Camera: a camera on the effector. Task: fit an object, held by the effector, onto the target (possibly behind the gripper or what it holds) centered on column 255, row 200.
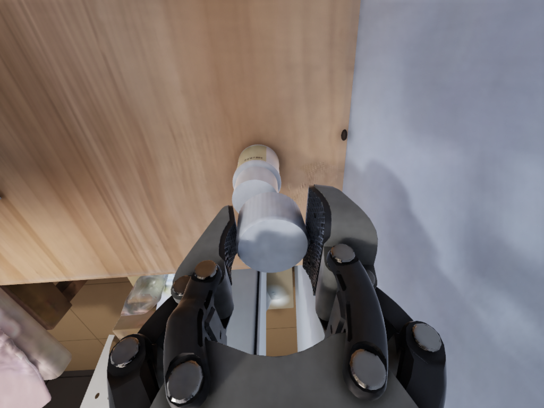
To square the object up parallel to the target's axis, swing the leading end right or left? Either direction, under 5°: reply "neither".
neither
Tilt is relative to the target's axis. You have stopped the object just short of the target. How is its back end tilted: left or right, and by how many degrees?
Right, 3.5°
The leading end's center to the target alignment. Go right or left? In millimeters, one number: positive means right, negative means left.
-9.5
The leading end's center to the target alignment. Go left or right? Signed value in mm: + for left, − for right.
9.5
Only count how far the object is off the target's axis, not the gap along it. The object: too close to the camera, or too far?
Too close
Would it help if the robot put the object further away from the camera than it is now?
Yes
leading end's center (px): [269, 220]
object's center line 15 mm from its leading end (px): [271, 236]
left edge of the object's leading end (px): [237, 219]
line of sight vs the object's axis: 35.2°
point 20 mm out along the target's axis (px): [253, 217]
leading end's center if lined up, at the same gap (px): [253, 224]
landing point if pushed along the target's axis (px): [269, 196]
